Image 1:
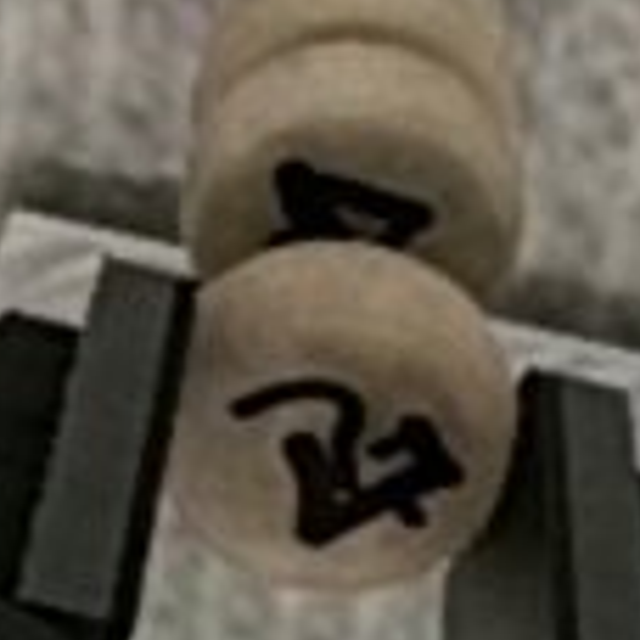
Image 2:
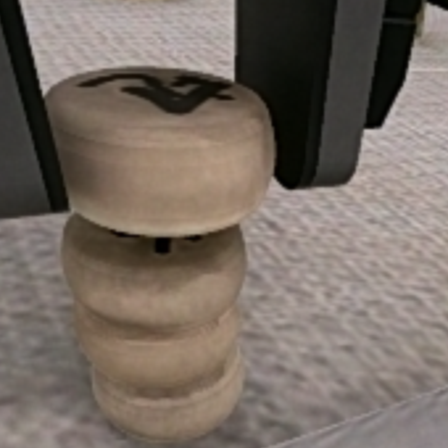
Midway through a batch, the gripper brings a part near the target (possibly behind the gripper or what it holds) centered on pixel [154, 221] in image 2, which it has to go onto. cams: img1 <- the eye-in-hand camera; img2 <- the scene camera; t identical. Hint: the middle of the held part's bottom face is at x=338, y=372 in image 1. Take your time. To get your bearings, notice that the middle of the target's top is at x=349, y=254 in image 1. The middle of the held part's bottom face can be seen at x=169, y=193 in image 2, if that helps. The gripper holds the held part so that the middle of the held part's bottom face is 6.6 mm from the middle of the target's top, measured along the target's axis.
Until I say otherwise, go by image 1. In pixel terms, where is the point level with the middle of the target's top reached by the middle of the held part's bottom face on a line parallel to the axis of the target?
x=342, y=317
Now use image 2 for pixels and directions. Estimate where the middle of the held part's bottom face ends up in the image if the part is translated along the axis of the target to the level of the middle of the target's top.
x=173, y=241
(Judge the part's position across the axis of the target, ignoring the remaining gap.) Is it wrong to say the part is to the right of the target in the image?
No
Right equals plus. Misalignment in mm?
2 mm
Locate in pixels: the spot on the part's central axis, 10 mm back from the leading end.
x=160, y=105
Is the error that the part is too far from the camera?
No
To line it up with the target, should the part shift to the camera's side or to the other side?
the other side
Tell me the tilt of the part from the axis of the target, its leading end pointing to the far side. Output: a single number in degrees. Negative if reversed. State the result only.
-1
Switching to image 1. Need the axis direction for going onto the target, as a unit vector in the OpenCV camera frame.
[0.01, -0.58, 0.81]
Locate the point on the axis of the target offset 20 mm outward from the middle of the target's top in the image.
x=335, y=428
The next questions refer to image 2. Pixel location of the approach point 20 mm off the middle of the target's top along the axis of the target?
x=136, y=55
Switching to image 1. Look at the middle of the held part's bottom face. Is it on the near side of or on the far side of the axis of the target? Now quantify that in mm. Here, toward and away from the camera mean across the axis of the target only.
Far side, 6 mm
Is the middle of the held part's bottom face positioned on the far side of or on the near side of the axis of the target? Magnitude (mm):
Far side, 6 mm
